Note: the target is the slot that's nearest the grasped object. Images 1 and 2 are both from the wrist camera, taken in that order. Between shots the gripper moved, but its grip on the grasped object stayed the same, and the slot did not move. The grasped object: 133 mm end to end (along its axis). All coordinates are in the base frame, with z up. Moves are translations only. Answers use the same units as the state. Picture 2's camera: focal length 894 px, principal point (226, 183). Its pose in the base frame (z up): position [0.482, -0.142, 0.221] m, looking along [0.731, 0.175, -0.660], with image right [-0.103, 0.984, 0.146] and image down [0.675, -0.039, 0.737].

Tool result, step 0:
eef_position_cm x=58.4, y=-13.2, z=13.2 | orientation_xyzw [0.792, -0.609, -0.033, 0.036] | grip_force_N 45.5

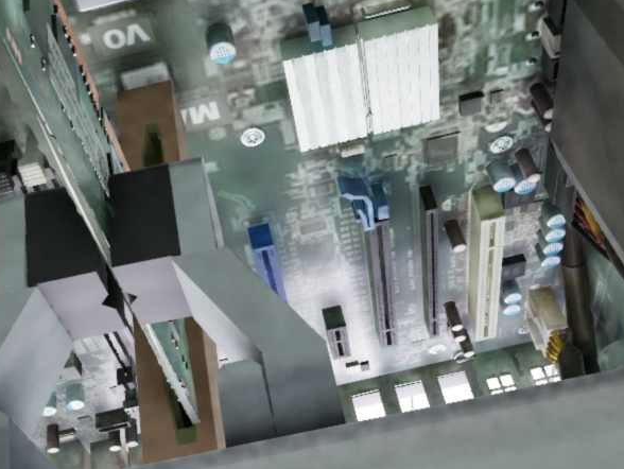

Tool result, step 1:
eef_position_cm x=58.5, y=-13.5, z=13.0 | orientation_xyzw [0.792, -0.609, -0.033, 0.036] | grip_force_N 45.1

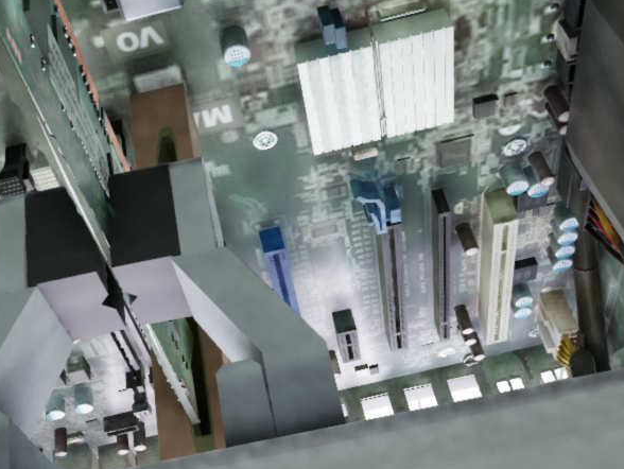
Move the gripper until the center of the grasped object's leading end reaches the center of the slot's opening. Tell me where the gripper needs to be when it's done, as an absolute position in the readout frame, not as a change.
x=58.9, y=-13.4, z=13.0

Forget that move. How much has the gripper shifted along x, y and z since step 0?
x=0.1, y=-0.3, z=-0.2

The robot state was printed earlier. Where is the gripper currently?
x=58.5, y=-13.5, z=13.0

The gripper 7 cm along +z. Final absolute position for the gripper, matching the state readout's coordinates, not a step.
x=58.5, y=-13.5, z=20.0

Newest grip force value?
45.1 N
